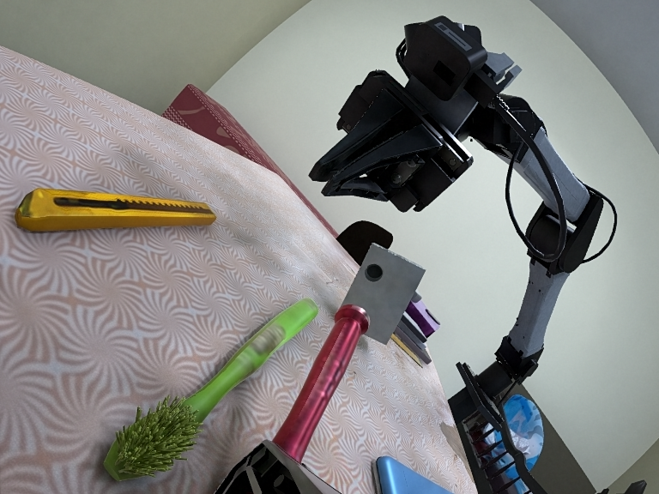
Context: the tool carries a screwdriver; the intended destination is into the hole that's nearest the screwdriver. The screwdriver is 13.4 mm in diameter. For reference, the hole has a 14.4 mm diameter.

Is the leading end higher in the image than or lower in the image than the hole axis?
Lower
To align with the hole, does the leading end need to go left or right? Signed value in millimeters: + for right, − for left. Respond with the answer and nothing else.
1.1
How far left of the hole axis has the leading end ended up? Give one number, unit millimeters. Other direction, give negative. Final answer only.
1.1
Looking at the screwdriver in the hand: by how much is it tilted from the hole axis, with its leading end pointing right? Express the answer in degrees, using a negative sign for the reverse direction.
10
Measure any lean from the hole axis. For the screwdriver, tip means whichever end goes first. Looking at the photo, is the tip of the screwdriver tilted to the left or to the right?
To the right.
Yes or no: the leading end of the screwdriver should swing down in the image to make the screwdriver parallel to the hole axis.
Yes
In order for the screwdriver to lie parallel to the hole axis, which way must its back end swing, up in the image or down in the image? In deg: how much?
Up, 23°
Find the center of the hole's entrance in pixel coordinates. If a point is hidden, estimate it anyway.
[373, 272]
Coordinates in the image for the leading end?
[353, 317]
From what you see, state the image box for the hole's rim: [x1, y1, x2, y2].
[364, 263, 382, 281]
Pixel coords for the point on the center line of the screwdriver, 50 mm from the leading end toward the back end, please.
[302, 420]
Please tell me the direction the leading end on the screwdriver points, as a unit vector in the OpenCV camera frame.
[0.34, -0.42, 0.84]
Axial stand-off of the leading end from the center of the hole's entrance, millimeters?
Hard to tell from nearly end-on: roughly 135 to 163 mm. A look from the side would settle it.
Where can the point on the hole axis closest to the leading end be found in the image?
[356, 310]
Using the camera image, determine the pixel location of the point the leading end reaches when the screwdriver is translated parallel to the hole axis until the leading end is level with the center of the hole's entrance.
[372, 276]
